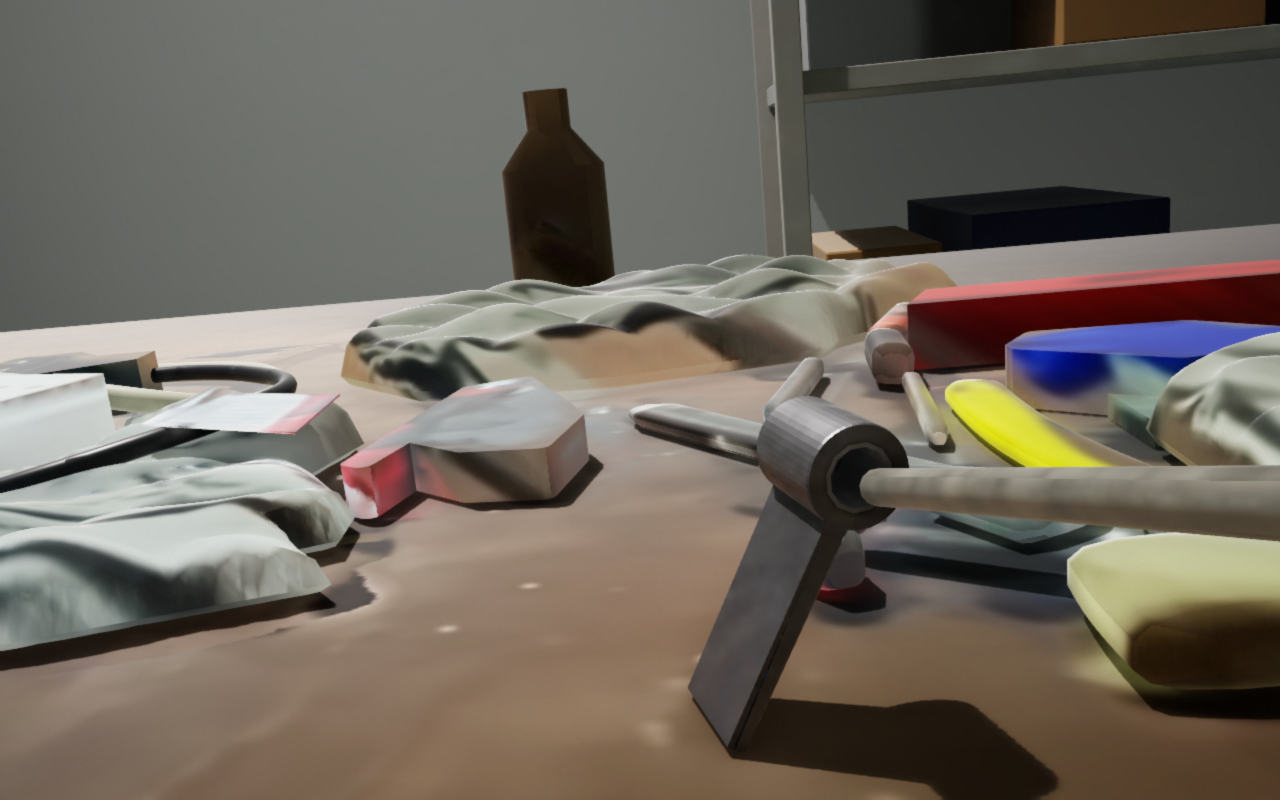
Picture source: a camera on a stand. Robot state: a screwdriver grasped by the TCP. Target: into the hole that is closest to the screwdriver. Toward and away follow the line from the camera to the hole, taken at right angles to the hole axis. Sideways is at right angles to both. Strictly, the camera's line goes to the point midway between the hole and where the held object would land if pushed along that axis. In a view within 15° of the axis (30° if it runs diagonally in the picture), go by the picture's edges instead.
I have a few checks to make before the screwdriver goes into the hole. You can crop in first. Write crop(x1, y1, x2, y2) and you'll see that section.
crop(780, 410, 970, 600)
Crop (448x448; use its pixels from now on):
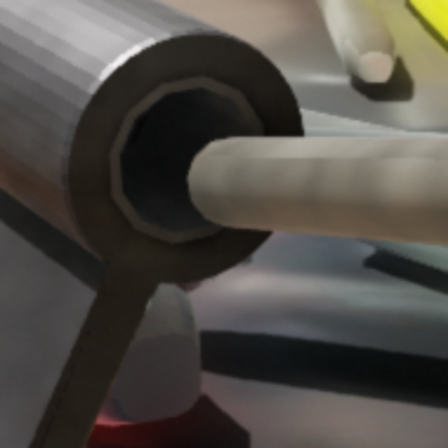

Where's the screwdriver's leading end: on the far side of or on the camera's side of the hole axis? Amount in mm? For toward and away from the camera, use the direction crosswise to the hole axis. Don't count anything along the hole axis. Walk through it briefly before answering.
Leading end at (229, 182), hole at (187, 160)
Gap along the axis ≈ 4.7 mm
Pushed straight in, it lands at (192, 160)
Its miss has a component of 3.9 px away from the camera
Scale that way ≈ 14.6 px/mm
Offset = 3.9 / 14.6 = 0.3 mm
Final answer: far side, 0.3 mm

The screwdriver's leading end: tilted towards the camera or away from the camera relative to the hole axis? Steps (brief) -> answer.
Leading end at (229, 182)
20 mm back along its center line: (375, 187)
If it were straight, that would be at (416, 291)
The difference has a component of 77.8 px towards the camera
At about 16.76 px/mm, that's 77.8 / 16.76 = 4.6 mm
Its tail end leans asin(4.6 / 20) = 13° that way, so its leading end points away from the camera
Final answer: away

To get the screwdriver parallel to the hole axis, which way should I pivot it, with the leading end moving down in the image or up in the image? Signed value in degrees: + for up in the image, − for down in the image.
10
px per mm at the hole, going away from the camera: 14.6
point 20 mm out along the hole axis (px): (361, 262)
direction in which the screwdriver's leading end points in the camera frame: [-0.15, 0.07, 0.99]
